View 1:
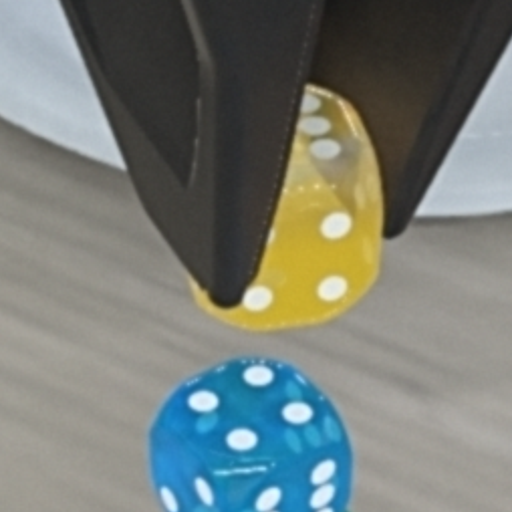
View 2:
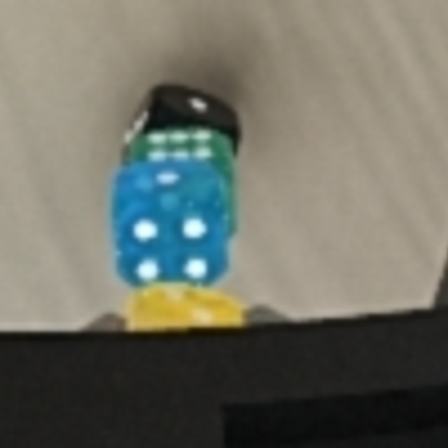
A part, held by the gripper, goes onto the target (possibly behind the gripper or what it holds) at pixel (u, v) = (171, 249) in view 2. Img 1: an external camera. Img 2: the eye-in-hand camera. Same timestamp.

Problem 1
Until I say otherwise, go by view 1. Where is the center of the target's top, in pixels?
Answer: (250, 406)
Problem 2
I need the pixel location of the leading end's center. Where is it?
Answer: (272, 278)
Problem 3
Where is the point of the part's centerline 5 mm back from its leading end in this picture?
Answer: (274, 228)
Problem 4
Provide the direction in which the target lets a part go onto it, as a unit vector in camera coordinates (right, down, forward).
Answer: [-0.02, 0.63, 0.77]
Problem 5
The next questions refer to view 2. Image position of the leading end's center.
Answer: (178, 330)
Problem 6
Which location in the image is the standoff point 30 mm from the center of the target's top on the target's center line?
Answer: (178, 379)
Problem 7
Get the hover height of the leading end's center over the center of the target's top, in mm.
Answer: 15.6
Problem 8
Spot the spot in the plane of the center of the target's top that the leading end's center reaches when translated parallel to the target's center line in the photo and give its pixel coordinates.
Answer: (175, 266)
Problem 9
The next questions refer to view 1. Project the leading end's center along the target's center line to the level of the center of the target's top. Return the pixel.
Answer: (270, 421)
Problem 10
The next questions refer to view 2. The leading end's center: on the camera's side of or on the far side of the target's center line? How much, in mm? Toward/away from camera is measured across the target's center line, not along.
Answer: 2.5 mm to the far side
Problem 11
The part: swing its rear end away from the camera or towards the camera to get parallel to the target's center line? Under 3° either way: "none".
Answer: none
